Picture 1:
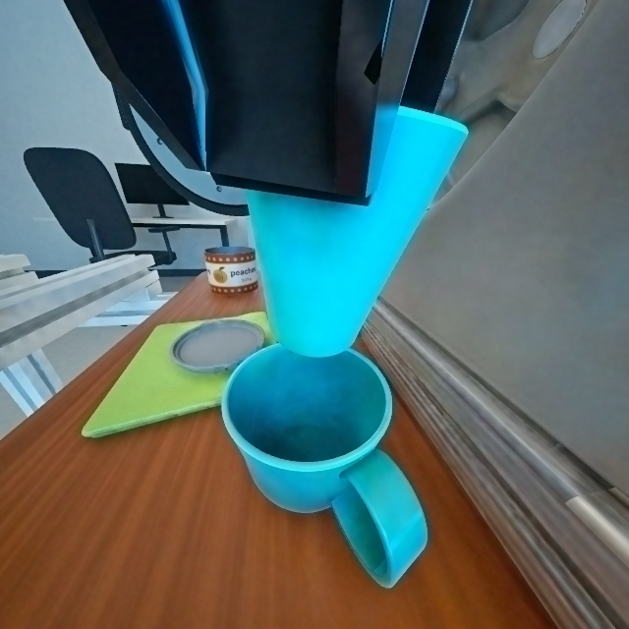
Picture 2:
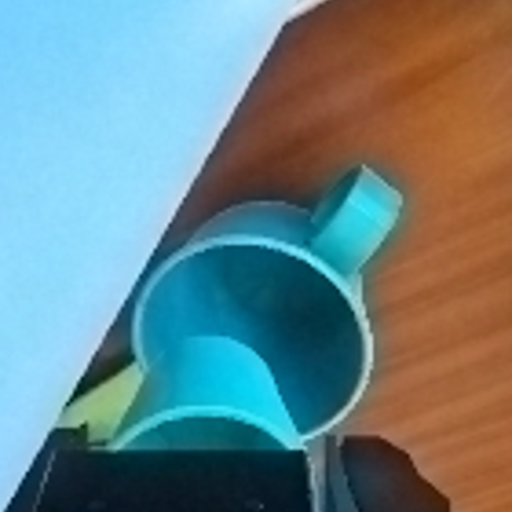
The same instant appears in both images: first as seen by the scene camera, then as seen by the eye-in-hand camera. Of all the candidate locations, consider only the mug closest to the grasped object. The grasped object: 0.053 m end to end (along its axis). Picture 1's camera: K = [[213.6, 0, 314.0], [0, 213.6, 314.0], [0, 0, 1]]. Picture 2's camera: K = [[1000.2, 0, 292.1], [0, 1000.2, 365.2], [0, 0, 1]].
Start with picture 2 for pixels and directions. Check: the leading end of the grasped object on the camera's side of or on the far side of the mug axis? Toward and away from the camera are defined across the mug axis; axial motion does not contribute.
far side
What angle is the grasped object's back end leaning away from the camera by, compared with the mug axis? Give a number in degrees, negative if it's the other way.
-13
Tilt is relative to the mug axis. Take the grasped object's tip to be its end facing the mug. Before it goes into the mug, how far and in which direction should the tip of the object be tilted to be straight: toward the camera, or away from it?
13° toward the camera
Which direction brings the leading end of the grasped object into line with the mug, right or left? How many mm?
right, 5 mm
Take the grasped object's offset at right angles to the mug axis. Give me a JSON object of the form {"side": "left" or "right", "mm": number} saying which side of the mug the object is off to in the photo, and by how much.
{"side": "left", "mm": 5}
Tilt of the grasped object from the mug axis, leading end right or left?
left
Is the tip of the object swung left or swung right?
It's swung left.
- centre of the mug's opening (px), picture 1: (308, 381)
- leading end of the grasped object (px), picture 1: (313, 324)
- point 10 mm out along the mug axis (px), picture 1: (308, 359)
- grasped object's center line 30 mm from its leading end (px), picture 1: (327, 238)
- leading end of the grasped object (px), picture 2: (208, 396)
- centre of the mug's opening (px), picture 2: (249, 349)
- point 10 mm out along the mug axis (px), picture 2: (242, 371)
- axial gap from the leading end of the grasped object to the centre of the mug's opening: 20 mm
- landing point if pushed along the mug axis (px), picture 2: (225, 350)
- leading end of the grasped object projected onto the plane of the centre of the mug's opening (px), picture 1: (311, 371)
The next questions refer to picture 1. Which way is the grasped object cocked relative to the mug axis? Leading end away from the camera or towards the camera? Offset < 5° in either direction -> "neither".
away
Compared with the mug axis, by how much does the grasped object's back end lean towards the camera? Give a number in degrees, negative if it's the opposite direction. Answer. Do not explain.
14
